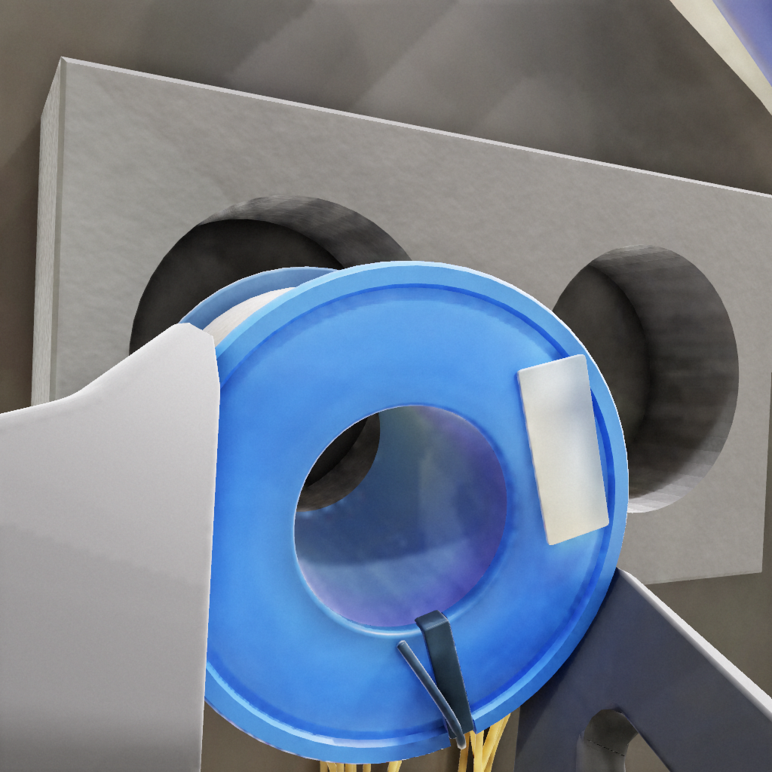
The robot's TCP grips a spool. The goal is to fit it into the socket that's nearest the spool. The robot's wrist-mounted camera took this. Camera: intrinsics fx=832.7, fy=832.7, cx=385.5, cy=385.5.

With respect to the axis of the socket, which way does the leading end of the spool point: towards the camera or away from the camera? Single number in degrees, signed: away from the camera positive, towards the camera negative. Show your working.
Leading end at (305, 435)
30 mm back along its center line: (372, 491)
If it were straight, that would be at (406, 458)
The difference has a component of 27.3 px towards the camera
At about 8.15 px/mm, that's 27.3 / 8.15 = 3.3 mm
Its tail end leans asin(3.3 / 30) = 6° that way, so its leading end points away from the camera
Answer: 6
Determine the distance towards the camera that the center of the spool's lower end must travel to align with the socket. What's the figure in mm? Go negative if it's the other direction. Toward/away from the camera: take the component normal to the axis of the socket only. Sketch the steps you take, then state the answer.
Leading end at (305, 435), socket at (301, 364)
Gap along the axis ≈ 12.1 mm
Pushed straight in, it lands at (276, 428)
Its miss has a component of 15.9 px towards the camera
Scale that way ≈ 6.08 px/mm
Offset = 15.9 / 6.08 = 2.6 mm
Answer: -2.6
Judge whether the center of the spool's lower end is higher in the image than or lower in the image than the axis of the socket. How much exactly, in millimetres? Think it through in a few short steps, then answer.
Leading end at (305, 435), socket at (301, 364)
Gap along the axis ≈ 12.1 mm
Pushed straight in, it lands at (276, 428)
Its miss has a component of 66.7 px down in the image
Scale that way ≈ 6.45 px/mm
Offset = 66.7 / 6.45 = 10.3 mm
Answer: Lower, 10.3 mm
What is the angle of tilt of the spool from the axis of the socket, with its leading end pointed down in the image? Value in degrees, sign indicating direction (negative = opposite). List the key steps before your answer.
Leading end at (305, 435)
30 mm back along its center line: (372, 491)
If it were straight, that would be at (406, 458)
The difference has a component of 35.3 px down in the image
At about 9.25 px/mm, that's 35.3 / 9.25 = 3.8 mm
Its tail end leans asin(3.8 / 30) = 7° that way, so its leading end points up in the image
Answer: -7
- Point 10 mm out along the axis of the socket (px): (326, 365)
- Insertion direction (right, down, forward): [-0.45, -0.03, 0.89]
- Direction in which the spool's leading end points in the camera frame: [-0.33, -0.15, 0.93]
